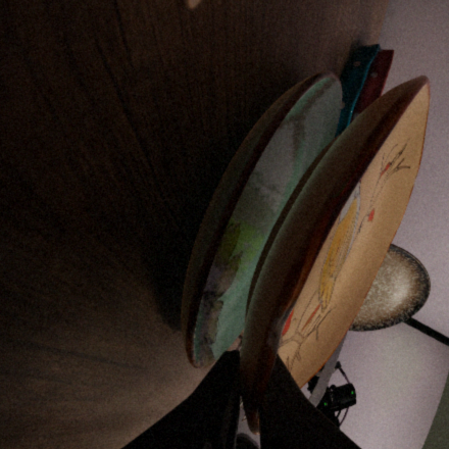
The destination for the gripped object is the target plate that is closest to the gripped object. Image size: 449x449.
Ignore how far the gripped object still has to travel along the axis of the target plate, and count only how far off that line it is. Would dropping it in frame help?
Yes
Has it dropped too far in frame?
No
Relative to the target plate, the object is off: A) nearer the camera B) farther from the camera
A
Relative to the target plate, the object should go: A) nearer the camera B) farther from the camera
B
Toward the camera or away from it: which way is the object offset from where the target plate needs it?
Toward
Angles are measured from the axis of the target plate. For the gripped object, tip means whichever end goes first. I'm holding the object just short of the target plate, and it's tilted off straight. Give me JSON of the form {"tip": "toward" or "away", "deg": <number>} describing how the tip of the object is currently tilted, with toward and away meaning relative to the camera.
{"tip": "away", "deg": 16}
